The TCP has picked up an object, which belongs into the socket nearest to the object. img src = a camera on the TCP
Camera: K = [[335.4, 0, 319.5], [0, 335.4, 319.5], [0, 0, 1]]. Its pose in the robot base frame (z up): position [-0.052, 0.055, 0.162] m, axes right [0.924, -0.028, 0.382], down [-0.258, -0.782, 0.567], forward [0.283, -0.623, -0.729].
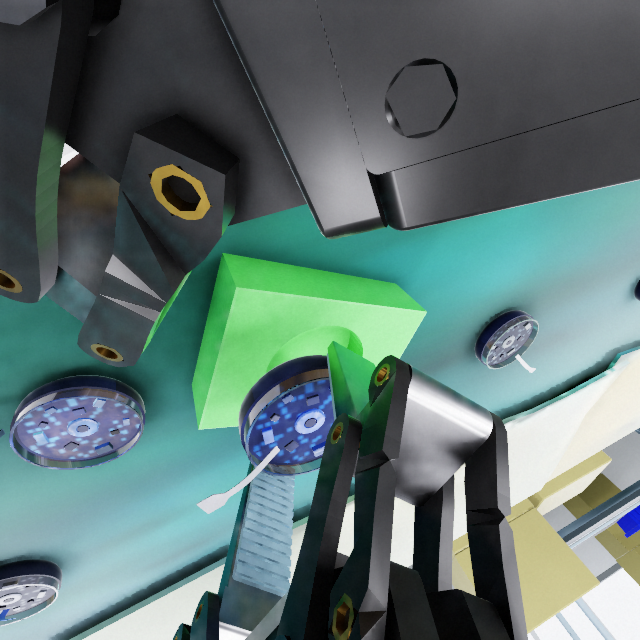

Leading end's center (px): (300, 400)
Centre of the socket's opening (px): (316, 368)
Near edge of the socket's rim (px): (300, 333)
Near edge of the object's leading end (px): (279, 362)
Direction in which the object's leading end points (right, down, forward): [-0.35, -0.51, 0.79]
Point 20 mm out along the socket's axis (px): (328, 391)
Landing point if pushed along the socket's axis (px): (281, 358)
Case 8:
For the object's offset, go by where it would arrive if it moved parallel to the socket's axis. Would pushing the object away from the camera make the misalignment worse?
No
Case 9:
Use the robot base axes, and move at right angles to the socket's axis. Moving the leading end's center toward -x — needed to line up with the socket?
No
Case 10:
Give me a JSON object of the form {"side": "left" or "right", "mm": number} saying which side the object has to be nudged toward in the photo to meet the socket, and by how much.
{"side": "right", "mm": 16.2}
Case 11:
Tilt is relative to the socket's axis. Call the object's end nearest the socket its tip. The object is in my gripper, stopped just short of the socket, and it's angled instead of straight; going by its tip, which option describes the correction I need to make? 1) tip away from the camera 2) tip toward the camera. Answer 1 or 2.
2
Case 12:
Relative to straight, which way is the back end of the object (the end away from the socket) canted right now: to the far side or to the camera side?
Camera side
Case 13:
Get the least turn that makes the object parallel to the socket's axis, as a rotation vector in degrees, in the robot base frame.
[5, 2, 0]
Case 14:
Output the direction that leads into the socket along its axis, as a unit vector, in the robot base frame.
[0.00, 0.00, -1.00]
